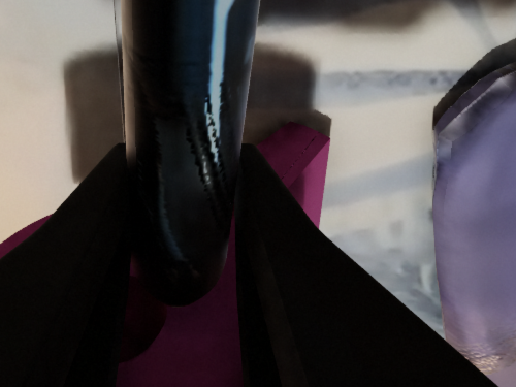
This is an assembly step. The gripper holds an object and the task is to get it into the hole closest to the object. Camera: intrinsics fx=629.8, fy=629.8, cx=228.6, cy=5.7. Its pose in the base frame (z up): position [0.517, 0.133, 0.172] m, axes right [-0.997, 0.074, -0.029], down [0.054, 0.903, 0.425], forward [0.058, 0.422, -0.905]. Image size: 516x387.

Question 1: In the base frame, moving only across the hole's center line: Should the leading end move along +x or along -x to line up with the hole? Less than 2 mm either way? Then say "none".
+x

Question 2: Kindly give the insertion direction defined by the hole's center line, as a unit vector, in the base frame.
[0.11, 0.99, 0.00]

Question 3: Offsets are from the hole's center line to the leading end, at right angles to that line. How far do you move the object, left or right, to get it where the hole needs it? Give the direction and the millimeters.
12 mm left

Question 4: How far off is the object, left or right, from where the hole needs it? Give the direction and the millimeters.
12 mm right

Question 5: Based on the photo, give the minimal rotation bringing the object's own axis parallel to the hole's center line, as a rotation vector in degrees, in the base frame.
[8, -1, 1]

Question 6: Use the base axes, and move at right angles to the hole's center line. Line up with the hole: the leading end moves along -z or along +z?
+z

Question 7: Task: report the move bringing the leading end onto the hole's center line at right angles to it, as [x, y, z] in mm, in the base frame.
[11.8, -1.3, 1.0]

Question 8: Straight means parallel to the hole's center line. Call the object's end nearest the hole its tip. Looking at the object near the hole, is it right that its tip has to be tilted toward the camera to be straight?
Yes
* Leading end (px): (177,271)
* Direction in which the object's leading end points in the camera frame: [-0.06, 0.83, 0.55]
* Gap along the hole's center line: 12 mm
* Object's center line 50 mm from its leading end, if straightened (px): (178,40)
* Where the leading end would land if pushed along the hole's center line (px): (177,315)
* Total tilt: 8°
